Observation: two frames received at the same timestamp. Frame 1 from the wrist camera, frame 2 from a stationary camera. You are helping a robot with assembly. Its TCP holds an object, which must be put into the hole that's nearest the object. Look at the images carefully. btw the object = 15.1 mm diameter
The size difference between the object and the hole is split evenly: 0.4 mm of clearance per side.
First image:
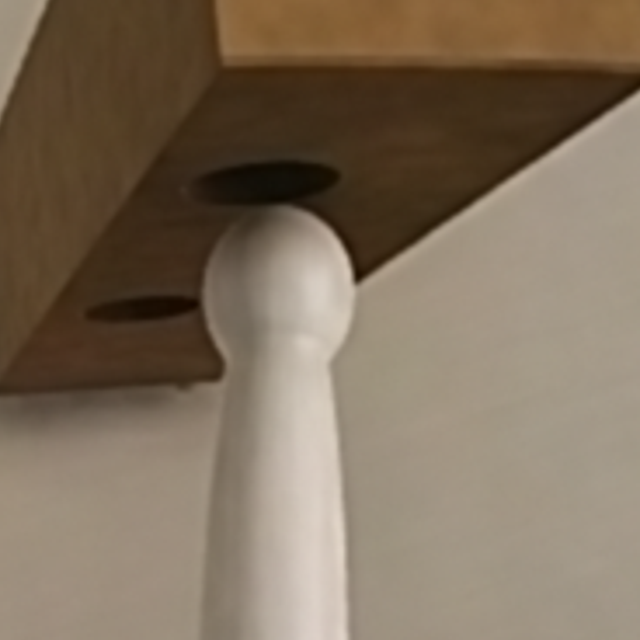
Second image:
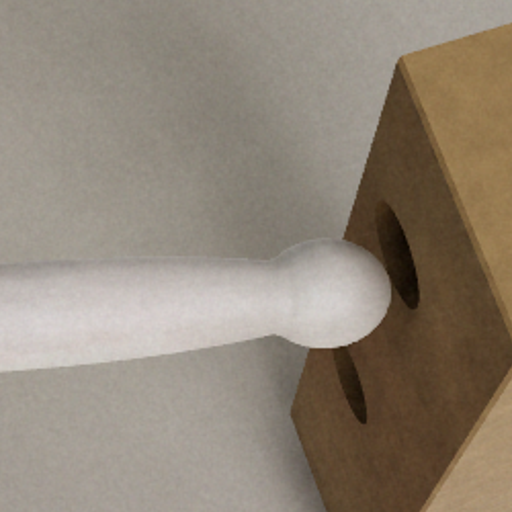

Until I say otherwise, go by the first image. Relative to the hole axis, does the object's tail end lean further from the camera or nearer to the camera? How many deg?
Nearer, 14 degrees

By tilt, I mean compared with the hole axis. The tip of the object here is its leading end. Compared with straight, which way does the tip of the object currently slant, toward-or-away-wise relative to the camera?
Away from the camera

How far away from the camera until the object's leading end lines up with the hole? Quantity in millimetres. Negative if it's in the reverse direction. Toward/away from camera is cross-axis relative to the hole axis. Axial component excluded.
-5

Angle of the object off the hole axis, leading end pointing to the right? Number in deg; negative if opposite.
6

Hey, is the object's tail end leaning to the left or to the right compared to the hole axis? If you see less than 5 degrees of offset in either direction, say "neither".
Left
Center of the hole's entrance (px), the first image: (261, 184)
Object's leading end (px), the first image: (280, 212)
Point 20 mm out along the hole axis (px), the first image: (281, 378)
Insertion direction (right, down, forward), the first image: [-0.10, -0.99, 0.01]
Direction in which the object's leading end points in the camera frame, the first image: [0.03, -0.97, 0.24]
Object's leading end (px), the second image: (388, 288)
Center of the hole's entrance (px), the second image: (396, 254)
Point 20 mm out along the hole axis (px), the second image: (260, 298)
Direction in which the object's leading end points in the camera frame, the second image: [0.94, -0.06, 0.34]
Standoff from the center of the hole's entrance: 2 mm
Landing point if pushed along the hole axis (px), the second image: (400, 284)
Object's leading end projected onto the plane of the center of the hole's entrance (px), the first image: (278, 195)

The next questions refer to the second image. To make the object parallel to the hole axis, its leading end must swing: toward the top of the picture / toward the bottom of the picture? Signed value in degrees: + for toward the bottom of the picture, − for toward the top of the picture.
-13

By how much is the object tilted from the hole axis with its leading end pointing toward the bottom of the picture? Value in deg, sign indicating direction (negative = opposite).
13
